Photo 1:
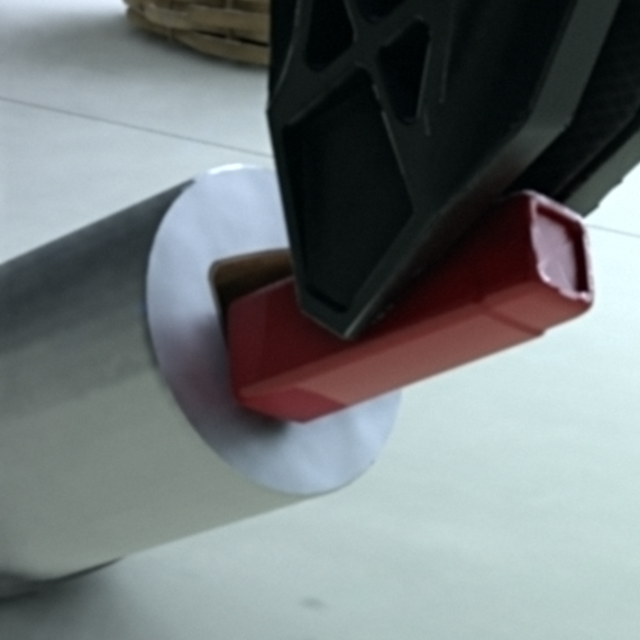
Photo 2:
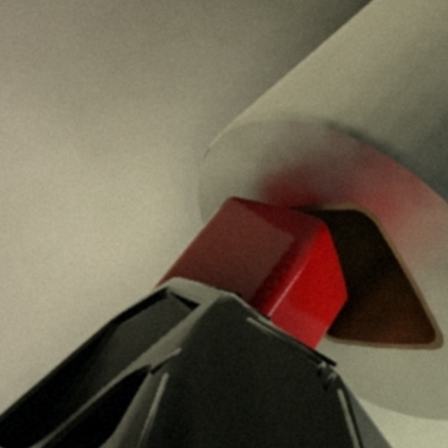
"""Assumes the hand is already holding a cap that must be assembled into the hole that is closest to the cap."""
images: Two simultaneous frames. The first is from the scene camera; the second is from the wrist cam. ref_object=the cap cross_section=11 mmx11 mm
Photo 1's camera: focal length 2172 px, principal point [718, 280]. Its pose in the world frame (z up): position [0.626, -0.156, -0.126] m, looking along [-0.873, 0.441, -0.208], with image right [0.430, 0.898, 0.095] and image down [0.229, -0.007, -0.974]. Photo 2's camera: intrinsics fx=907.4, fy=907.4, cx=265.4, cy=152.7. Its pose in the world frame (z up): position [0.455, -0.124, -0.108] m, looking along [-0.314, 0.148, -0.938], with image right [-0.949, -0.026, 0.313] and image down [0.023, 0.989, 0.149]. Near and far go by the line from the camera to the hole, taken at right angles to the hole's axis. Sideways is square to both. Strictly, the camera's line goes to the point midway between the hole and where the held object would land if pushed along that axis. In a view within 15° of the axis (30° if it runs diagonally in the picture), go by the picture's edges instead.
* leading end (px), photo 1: [267, 363]
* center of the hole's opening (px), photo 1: [282, 328]
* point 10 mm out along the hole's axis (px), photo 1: [354, 301]
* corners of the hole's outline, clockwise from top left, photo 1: [206, 265], [313, 247], [354, 387], [250, 413]
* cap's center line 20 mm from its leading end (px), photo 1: [430, 300]
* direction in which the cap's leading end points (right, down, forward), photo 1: [-0.84, 0.31, 0.45]
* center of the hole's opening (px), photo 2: [344, 279]
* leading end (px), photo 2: [287, 247]
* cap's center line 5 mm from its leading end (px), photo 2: [257, 288]
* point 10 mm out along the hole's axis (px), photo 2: [277, 356]
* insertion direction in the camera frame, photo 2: [0.59, -0.55, 0.59]
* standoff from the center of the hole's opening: 1.2 mm
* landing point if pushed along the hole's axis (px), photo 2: [295, 239]
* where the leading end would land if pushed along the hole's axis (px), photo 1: [259, 366]
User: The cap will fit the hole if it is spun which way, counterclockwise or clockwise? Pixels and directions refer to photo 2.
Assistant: counterclockwise
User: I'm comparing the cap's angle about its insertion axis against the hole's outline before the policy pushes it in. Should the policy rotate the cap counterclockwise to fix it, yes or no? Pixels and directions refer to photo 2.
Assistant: Yes.
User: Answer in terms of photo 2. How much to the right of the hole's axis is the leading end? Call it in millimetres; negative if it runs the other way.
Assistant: -5.5
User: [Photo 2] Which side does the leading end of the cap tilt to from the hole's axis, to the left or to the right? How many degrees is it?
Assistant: 6 degrees left
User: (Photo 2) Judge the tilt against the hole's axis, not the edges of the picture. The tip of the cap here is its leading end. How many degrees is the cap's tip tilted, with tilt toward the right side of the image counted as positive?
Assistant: -6°
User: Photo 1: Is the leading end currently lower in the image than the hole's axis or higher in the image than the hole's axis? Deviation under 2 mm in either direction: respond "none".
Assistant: lower
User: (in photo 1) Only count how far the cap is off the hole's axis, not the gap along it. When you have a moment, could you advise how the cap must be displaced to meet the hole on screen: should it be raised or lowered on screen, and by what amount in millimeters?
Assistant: Raised, 2.7 mm
